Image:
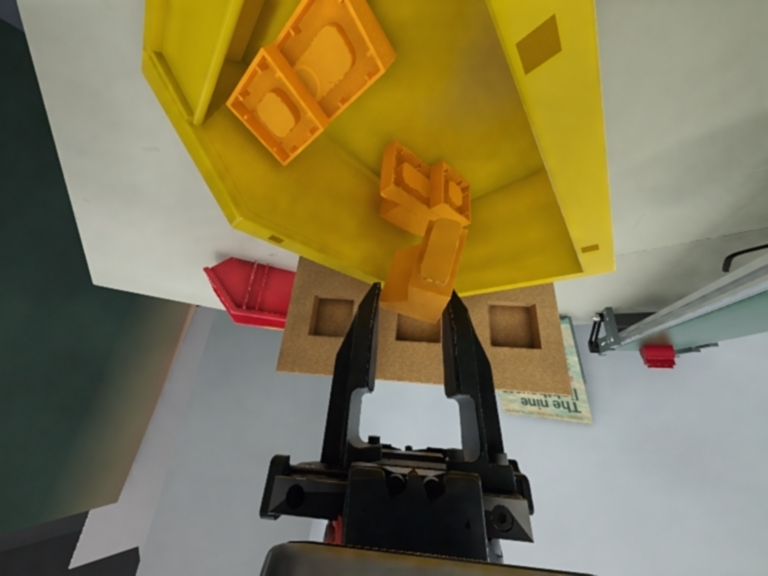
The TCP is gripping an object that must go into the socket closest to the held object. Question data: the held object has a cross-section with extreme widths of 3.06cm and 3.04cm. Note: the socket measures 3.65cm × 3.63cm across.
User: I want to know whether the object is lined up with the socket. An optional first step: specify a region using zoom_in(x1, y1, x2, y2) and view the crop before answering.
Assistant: zoom_in(350, 220, 500, 370)
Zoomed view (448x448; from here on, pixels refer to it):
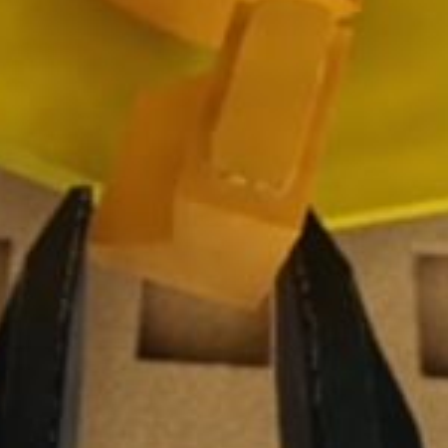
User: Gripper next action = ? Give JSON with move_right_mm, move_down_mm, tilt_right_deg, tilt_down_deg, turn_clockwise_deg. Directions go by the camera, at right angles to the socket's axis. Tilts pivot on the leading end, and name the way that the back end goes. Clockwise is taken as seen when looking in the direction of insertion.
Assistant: {"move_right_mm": 3.0, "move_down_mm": 2.3, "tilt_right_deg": -1, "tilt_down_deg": 1, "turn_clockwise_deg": -14}
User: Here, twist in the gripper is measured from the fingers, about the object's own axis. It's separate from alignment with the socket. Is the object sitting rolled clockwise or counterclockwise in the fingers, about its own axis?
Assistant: Clockwise
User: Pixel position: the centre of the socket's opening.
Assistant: [203, 297]
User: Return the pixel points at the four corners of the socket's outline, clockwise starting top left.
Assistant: [140, 231], [271, 236], [271, 368], [133, 360]
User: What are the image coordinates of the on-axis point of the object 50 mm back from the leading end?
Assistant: [208, 70]
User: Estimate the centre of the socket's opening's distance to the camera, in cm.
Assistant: 19.8 cm
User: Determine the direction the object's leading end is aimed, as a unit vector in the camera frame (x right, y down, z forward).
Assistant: [0.09, 0.34, 0.94]
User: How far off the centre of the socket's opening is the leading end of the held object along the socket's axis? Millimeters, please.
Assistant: Can't tell exactly from nearly end-on: about 51 to 72 mm. A side view would help.
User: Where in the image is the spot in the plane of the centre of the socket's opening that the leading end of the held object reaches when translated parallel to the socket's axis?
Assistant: [192, 289]
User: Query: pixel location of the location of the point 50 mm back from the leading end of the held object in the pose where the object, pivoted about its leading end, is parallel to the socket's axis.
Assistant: [200, 74]
